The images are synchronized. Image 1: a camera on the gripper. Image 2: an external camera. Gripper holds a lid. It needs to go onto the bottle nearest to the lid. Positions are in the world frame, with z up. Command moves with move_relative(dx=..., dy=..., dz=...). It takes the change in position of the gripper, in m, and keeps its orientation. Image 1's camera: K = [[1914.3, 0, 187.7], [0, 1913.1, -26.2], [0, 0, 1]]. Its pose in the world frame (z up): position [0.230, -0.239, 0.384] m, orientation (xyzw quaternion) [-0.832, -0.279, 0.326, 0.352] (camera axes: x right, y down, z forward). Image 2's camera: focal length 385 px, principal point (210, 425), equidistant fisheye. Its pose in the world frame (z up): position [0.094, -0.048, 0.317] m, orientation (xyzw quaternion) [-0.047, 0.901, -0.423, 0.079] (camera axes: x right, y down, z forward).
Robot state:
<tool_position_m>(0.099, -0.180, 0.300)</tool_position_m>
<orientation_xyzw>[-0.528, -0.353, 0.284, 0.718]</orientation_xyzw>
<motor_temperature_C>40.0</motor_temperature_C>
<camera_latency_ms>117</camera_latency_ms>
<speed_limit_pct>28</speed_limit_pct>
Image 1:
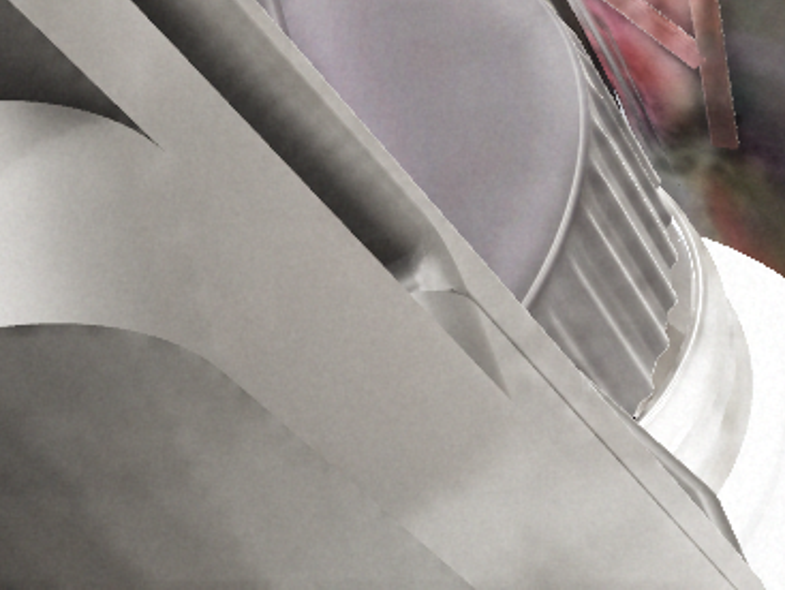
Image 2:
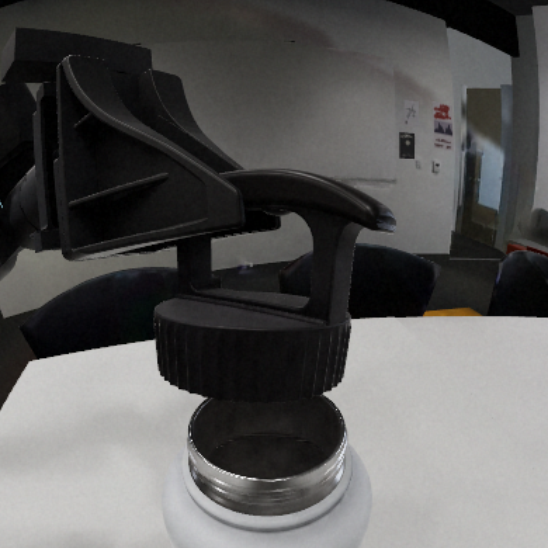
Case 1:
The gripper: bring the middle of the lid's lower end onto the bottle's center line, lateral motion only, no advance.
move_relative(dx=-0.006, dy=0.015, dz=0.000)
